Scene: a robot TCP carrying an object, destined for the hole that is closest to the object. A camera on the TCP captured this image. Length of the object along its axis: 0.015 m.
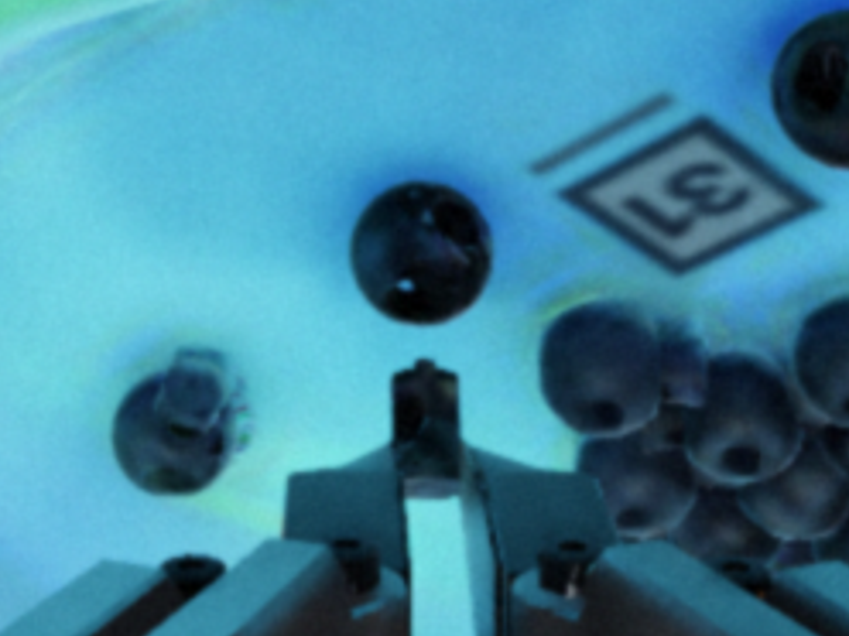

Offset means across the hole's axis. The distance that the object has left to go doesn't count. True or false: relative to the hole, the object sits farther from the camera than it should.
True

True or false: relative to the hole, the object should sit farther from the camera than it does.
False

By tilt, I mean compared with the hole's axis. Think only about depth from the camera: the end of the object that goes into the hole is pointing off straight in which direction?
Toward the camera

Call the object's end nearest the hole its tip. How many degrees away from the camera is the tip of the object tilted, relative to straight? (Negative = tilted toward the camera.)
-12°

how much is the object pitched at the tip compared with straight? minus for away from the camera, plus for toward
+12°
